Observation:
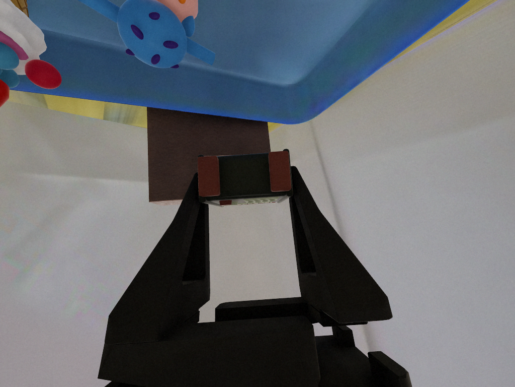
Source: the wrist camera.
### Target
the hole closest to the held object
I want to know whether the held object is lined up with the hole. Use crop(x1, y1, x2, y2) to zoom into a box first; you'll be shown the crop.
crop(170, 90, 340, 260)
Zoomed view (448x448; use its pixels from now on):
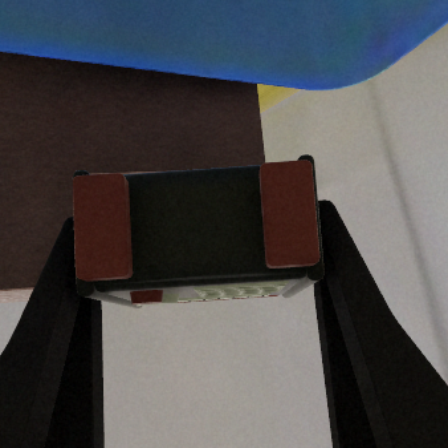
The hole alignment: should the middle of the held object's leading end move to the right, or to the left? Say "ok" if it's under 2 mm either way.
left
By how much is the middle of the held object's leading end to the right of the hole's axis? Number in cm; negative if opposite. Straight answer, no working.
+1.67
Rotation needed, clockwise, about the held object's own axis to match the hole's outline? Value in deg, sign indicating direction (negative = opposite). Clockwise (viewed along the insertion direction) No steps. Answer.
-1
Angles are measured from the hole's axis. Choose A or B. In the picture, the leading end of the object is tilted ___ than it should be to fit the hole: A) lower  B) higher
B
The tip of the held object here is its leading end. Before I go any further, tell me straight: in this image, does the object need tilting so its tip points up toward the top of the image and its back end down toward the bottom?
No
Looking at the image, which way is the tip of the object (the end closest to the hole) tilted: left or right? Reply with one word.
right
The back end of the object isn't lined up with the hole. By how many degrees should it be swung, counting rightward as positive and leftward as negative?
+11°
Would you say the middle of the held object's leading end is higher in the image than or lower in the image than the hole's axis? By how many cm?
2.11 cm lower
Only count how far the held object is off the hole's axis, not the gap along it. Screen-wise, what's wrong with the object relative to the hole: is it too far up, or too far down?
It's too far down on the screen.
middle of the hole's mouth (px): (155, 210)
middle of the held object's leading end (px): (210, 262)
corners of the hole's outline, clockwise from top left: (76, 173), (224, 169), (231, 246), (80, 255)
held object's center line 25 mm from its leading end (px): (206, 249)
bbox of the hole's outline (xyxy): [76, 169, 231, 255]
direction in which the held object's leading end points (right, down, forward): [0.01, 0.11, 0.99]
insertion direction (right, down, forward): [-0.17, 0.15, 0.97]
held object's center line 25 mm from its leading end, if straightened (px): (223, 246)
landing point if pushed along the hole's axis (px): (202, 272)
